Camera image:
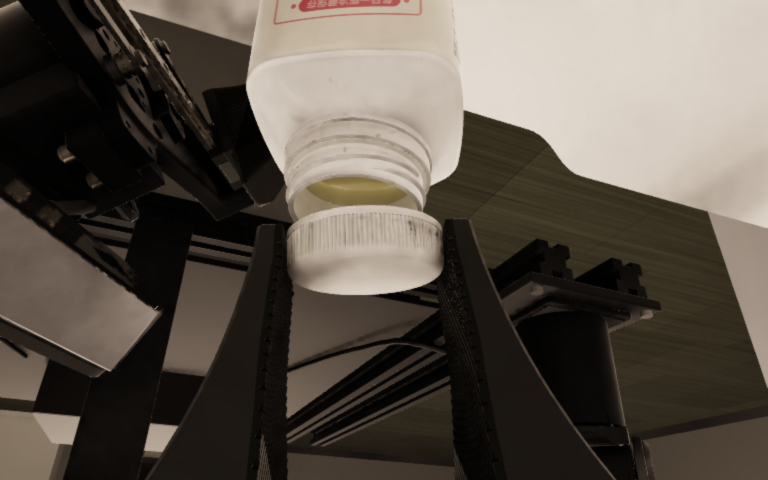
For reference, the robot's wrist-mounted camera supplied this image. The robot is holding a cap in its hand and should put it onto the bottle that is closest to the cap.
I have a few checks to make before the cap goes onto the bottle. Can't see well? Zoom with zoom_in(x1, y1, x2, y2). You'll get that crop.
zoom_in(230, 90, 480, 340)
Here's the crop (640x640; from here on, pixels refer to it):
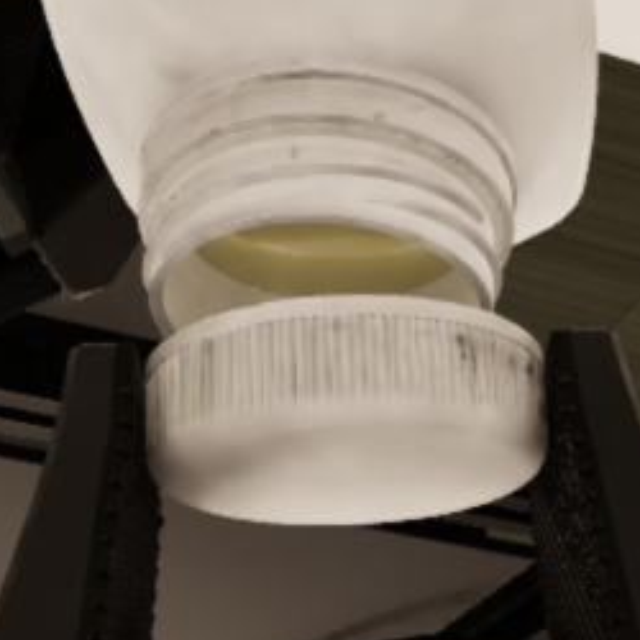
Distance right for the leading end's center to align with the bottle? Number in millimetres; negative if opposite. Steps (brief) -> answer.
Leading end at (345, 370), bottle at (321, 316)
Gap along the axis ≈ 5.8 mm
Pushed straight on, it lands at (347, 320)
Its miss has a component of 26.4 px right
Scale that way ≈ 9.76 px/mm
Offset = 26.4 / 9.76 = 2.7 mm
Answer: -2.7
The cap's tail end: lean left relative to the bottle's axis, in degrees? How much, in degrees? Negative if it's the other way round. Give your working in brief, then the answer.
Leading end at (345, 370)
10 mm back along its center line: (348, 465)
If it were straight, that would be at (340, 459)
The difference has a component of 8.3 px right
At about 10.21 px/mm, that's 8.3 / 10.21 = 0.8 mm
Its tail end leans asin(0.8 / 10) = 5° that way, so its leading end points left
Answer: -5
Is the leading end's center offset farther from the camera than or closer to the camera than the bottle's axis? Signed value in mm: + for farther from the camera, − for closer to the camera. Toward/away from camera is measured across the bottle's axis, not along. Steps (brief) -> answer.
Leading end at (345, 370), bottle at (321, 316)
Gap along the axis ≈ 5.8 mm
Pushed straight on, it lands at (347, 320)
Its miss has a component of 3.2 px farther from the camera
Scale that way ≈ 5.12 px/mm
Offset = 3.2 / 5.12 = 0.6 mm
Answer: 0.6
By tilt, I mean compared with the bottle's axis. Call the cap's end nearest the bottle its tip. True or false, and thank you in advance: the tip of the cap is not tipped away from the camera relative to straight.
True
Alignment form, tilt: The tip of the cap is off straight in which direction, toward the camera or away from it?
The tip is off straight by 10° toward the camera.
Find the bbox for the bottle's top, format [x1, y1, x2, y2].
[147, 214, 495, 398]
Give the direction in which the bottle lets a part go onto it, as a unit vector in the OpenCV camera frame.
[0.03, -0.87, 0.49]
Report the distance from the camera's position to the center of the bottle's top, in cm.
14.6 cm
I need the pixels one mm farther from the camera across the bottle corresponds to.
5.1
